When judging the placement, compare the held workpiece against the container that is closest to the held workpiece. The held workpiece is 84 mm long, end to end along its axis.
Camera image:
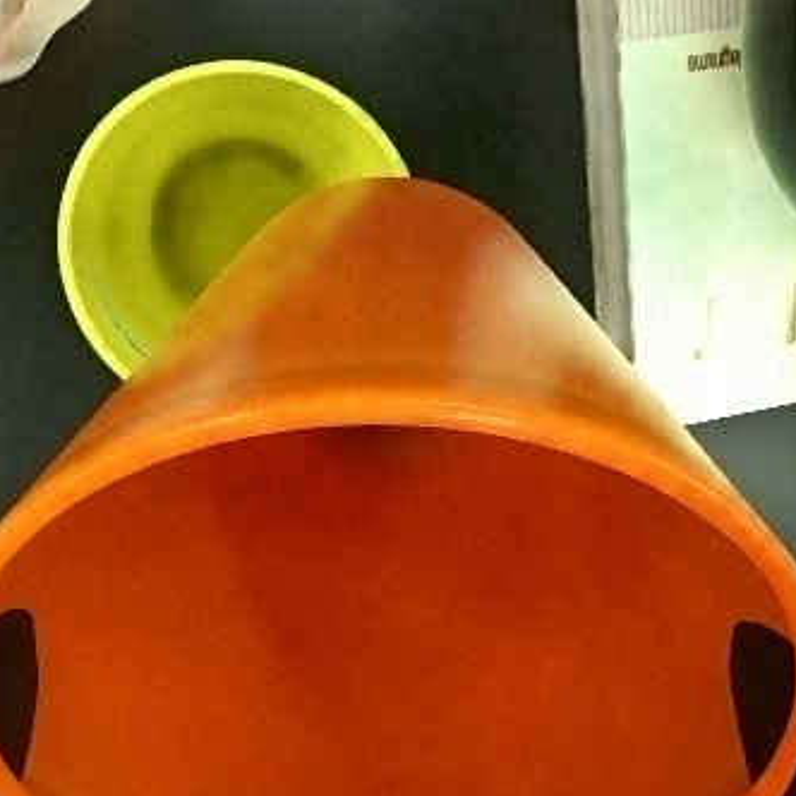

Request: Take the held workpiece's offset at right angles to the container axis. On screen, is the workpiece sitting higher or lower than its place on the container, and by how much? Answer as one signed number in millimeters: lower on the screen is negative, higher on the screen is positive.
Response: -10.1 mm
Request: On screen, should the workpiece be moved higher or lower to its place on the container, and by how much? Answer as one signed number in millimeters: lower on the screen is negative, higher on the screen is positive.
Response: +10.1 mm
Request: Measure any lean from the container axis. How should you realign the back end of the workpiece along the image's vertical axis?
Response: Tilt it up
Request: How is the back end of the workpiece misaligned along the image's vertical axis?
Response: Tilted down
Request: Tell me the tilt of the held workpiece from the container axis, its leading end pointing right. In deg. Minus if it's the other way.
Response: +11
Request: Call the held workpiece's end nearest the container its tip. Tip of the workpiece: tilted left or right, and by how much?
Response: Right by 11°
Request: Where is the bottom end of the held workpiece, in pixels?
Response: (387, 323)
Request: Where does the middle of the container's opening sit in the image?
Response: (249, 253)
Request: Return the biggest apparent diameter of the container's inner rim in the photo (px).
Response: 351 px
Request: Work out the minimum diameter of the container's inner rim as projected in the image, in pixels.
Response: 341 px
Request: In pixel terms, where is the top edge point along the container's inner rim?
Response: (242, 70)
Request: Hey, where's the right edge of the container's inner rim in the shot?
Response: (417, 251)
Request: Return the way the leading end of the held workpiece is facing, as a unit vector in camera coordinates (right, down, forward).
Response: [0.01, -0.53, 0.85]
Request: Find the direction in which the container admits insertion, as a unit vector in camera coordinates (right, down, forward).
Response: [-0.19, -0.24, 0.95]
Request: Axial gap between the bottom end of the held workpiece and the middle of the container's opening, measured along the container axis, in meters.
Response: Can't tell exactly from nearly end-on: about 0.0290 to 0.0470 m. A side view would help.
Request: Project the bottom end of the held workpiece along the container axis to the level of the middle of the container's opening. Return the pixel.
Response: (358, 297)
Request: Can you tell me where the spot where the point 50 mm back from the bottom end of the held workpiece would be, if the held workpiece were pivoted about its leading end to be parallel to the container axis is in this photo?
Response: (468, 393)
